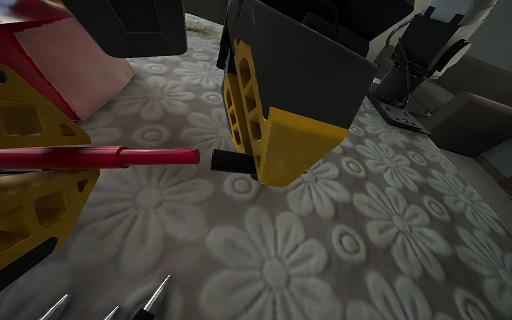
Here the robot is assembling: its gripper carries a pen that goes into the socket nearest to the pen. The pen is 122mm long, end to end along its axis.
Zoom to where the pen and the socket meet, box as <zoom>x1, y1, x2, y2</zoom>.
<zoom>140, 110, 240, 210</zoom>
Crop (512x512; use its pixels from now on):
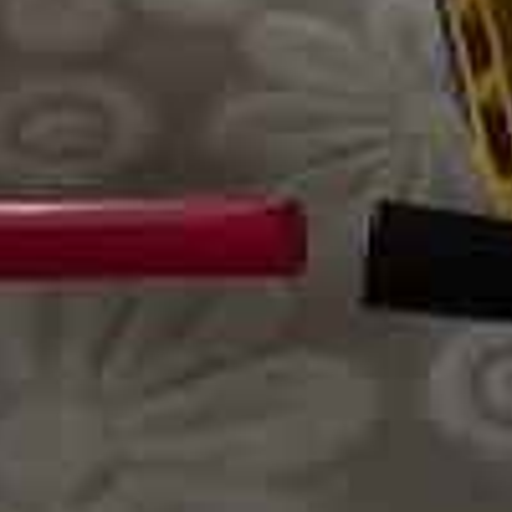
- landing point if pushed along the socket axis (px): (368, 248)
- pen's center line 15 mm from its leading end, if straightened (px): (108, 214)
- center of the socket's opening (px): (368, 253)
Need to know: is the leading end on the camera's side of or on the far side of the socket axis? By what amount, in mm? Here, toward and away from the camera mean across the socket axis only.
Hard to tell from this view: somewhere between 10.0 mm to the camera's side and 17.0 mm to the far side. I'd look again from closer, or from another side.
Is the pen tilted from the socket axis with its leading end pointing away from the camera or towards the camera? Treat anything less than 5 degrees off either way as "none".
towards
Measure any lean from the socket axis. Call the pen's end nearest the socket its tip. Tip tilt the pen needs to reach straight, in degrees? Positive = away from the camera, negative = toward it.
+22°
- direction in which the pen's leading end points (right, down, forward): [1.00, -0.01, -0.04]
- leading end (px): (293, 238)
